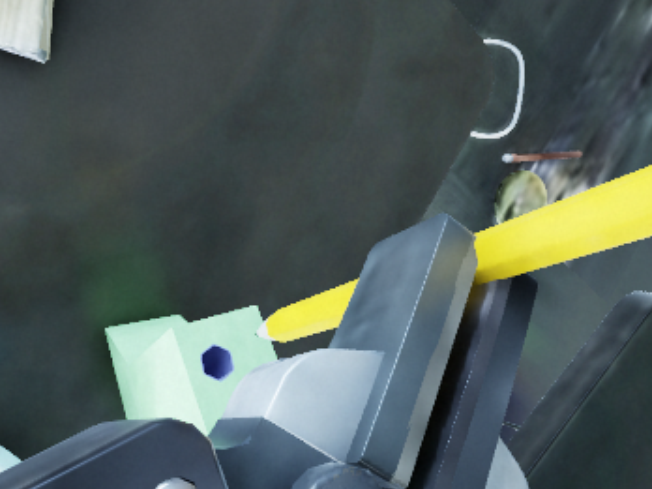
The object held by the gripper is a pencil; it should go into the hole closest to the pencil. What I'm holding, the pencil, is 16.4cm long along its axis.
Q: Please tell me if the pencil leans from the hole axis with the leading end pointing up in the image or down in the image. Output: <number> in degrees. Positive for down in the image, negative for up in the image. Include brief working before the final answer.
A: Leading end at (256, 334)
50 mm back along its center line: (358, 299)
If it were straight, that would be at (369, 252)
The difference has a component of 47.6 px down in the image
At about 4.58 px/mm, that's 47.6 / 4.58 = 10.4 mm
Its tail end leans asin(10.4 / 50) = 12° that way, so its leading end points up in the image
=> -12
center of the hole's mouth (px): (217, 362)
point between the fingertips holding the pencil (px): (450, 259)
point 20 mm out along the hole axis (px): (249, 339)
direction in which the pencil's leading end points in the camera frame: [-0.46, 0.33, 0.82]
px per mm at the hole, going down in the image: 3.5
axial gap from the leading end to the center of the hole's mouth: 23.6 mm
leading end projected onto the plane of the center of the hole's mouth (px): (217, 362)
